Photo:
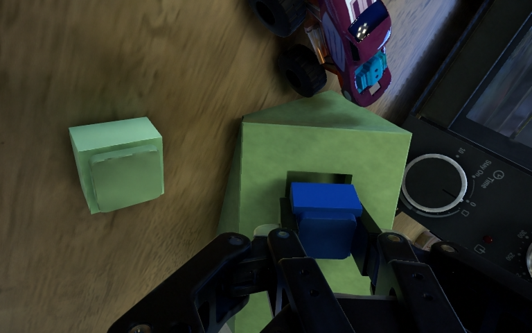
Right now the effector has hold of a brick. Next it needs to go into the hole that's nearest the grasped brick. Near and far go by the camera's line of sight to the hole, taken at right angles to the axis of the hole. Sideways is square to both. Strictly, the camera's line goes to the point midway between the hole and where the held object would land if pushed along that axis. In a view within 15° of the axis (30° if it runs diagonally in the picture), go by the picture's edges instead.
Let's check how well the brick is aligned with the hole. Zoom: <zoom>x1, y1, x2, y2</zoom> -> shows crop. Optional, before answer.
<zoom>260, 130, 390, 260</zoom>
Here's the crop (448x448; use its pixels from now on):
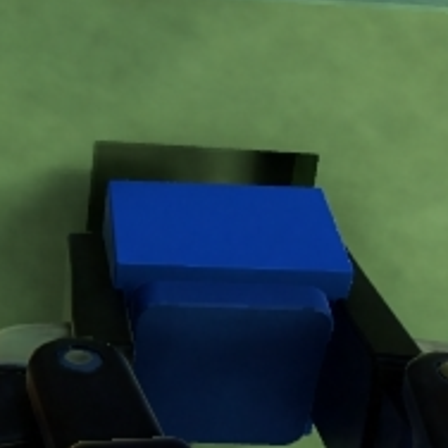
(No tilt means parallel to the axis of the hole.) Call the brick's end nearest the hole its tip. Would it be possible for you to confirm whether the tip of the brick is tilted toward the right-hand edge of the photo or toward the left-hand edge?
It is tilted toward the right-hand edge.
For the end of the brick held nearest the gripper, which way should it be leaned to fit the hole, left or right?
right
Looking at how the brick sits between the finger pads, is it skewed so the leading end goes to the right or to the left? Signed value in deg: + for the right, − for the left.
0
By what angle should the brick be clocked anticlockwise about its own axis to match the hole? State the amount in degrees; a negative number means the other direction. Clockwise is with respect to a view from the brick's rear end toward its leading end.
-1
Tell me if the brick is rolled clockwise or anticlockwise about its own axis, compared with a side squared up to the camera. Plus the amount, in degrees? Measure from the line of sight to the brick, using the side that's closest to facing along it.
Clockwise, 16°
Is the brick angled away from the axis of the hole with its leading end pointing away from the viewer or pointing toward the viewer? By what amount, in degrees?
Toward, 13°
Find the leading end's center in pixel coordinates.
[201, 266]
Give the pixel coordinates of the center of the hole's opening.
[194, 250]
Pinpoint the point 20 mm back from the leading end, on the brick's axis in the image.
[220, 358]
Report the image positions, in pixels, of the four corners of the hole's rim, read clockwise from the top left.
[94, 140], [319, 154], [287, 354], [75, 342]
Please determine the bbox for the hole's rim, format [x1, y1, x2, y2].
[75, 140, 319, 354]
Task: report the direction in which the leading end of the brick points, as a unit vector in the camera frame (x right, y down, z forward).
[0.01, -0.54, 0.84]
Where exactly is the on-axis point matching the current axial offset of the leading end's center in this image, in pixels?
[200, 267]
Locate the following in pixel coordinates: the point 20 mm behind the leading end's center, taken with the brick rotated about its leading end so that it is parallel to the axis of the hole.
[223, 329]
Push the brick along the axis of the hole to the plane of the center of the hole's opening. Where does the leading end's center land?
[195, 250]
